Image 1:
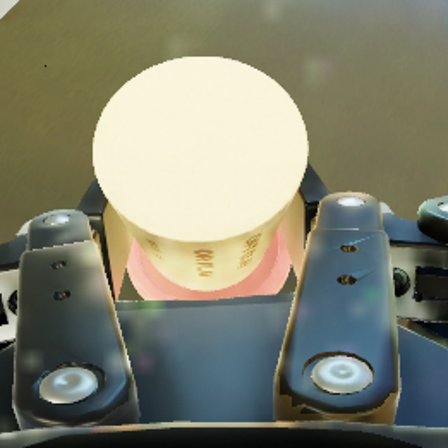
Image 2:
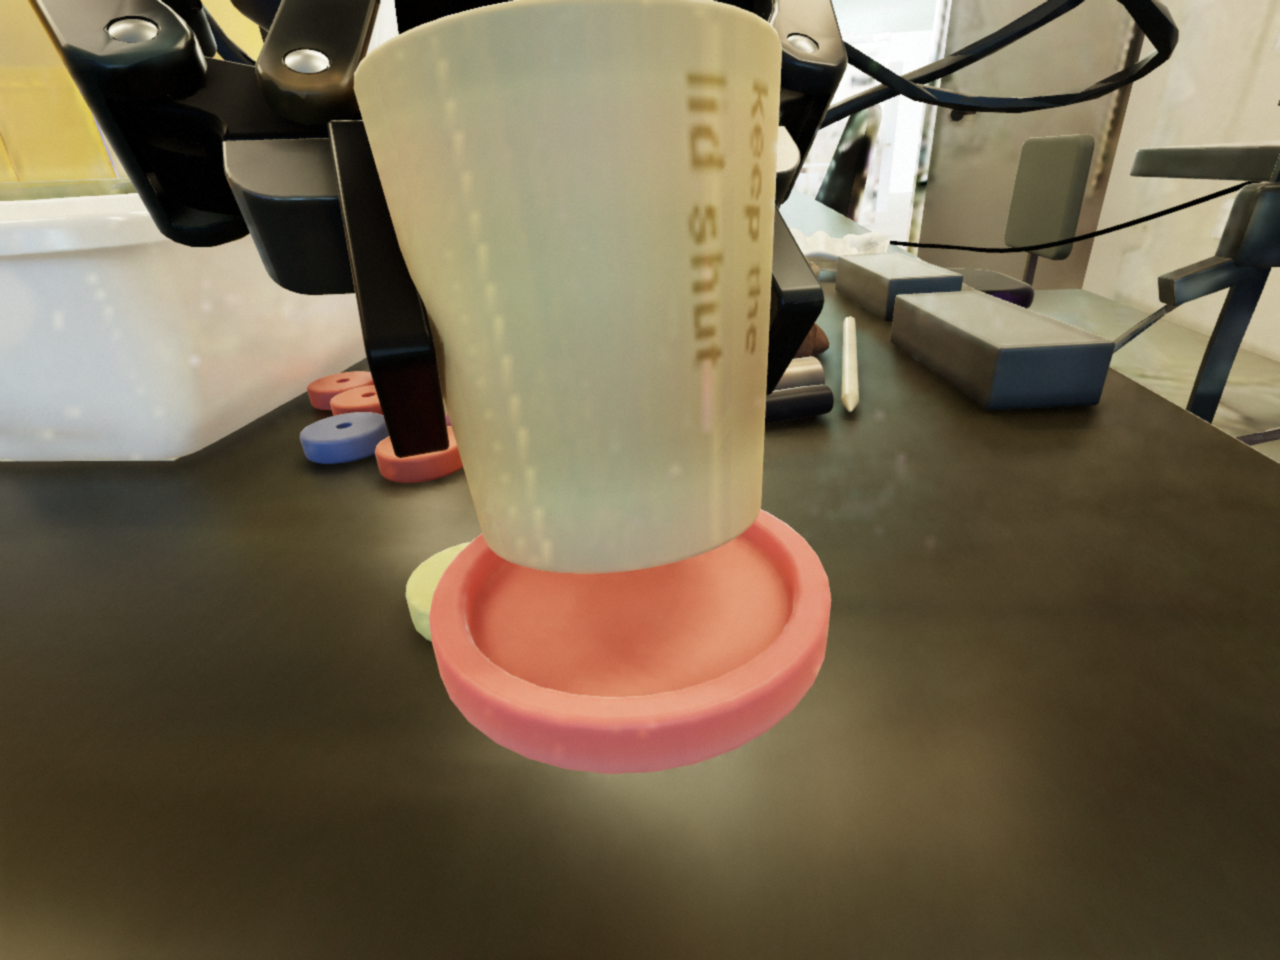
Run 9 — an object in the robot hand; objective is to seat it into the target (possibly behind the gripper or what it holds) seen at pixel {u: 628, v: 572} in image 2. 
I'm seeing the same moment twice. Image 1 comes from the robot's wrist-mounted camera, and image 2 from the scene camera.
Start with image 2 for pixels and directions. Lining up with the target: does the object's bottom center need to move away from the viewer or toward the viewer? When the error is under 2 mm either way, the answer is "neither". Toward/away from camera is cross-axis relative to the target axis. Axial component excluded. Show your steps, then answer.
Image 2: bottom at (622, 513), target at (628, 572)
Image 1: bottom at (206, 230), target at (208, 236)
Let g be the gap along the axis, d the offset away from image 2's camera, and s the offset to the right in image 2
s ≈ -0.3 mm
In image 2 it looks 8.1 mm out along the axis: 0.82 g + 0.57 d = 8.1
In image 1 it looks 1.8 mm out along the axis: 0.49 g - 0.83 d + 0.26 s = 1.8
Solving: g = 8.1 mm, d = 2.5 mm
Answer: Toward

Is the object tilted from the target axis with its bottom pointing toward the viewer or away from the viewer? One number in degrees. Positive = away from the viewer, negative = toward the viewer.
-8

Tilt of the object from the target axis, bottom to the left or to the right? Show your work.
Bottom at (622, 513)
50 mm back along its center line: (574, 101)
If it were straight, that would be at (591, 87)
The difference has a component of 19.1 px to the left
At about 9.29 px/mm, that's 19.1 / 9.29 = 2.1 mm
Its top leans asin(2.1 / 50) = 2° that way, so its bottom points to the right
Answer: Right
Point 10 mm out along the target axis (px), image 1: (207, 219)
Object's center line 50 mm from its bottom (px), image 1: (200, 145)
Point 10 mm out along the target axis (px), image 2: (624, 509)
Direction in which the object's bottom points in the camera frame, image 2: [0.10, 0.95, 0.31]
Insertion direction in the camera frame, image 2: [0.05, 0.89, 0.44]
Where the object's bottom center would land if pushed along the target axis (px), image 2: (626, 562)
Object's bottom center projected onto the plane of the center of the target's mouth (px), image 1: (206, 243)
